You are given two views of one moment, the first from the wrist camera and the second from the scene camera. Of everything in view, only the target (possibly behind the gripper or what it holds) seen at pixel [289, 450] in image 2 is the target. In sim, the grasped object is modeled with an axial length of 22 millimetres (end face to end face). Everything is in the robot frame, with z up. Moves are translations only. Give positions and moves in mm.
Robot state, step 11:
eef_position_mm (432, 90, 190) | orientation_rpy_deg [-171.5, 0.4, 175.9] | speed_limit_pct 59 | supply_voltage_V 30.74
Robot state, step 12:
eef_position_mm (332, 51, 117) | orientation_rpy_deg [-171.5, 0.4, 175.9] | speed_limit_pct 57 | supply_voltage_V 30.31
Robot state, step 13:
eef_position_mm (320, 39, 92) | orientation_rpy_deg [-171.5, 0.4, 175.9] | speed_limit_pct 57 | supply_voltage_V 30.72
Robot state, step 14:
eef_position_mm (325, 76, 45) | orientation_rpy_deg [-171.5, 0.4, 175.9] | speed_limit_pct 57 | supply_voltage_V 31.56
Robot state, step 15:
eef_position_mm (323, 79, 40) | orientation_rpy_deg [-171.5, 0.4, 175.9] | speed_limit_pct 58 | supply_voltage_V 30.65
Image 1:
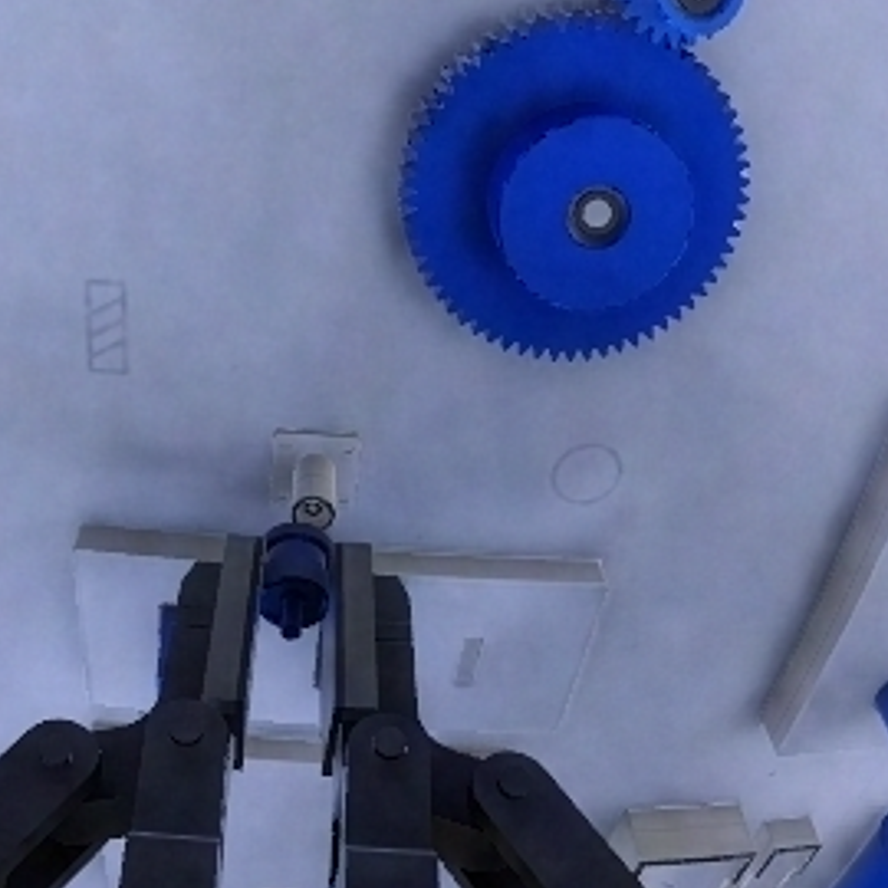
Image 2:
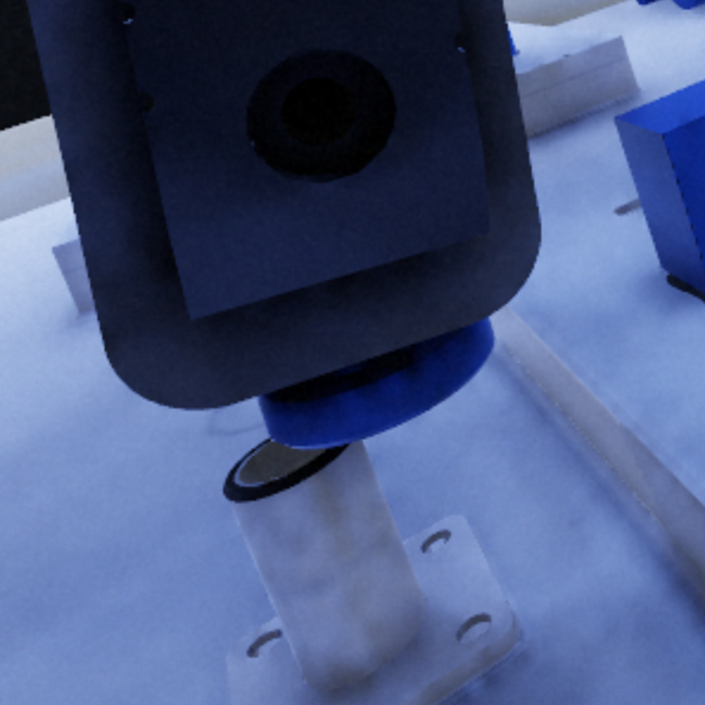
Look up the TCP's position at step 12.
(332, 51, 117)
